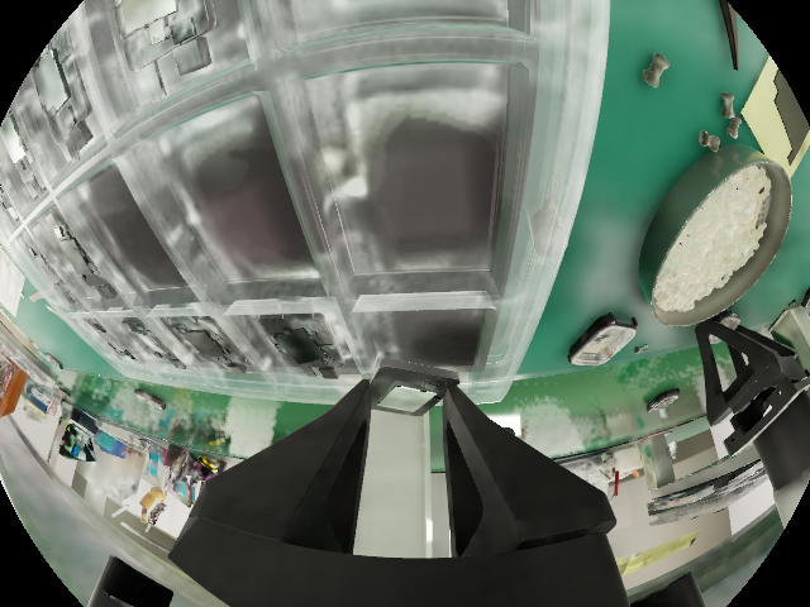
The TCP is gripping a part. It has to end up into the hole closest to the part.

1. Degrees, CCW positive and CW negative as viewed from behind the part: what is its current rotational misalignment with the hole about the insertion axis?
-24.0°

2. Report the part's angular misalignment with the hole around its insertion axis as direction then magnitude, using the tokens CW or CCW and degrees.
CW 24.0

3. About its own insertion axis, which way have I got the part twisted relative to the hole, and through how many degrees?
Clockwise, through 24.0 degrees.

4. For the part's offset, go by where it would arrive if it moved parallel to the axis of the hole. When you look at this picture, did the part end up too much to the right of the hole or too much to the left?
left

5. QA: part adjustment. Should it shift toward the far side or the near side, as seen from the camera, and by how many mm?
Near side, 2.7 mm

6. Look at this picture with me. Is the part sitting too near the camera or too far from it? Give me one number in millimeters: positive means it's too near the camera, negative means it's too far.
-2.7 mm

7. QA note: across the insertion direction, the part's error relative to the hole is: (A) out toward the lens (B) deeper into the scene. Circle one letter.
B
